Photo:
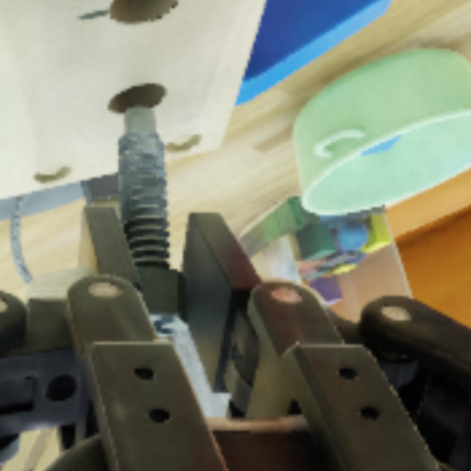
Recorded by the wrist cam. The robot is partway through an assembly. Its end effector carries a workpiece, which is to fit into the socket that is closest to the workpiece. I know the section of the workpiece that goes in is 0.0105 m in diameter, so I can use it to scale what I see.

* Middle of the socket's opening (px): x=137, y=99
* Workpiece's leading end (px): x=139, y=113
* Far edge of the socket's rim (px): x=141, y=111
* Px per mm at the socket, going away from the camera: 1.8
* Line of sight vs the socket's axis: 64.2 degrees
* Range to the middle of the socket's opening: 19.6 cm
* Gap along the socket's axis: 4 mm
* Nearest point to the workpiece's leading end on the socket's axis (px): x=141, y=112
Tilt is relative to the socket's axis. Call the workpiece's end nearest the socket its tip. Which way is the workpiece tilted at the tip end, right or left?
Right
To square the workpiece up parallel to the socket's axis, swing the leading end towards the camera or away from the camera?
Towards
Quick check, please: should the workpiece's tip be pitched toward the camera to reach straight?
Yes
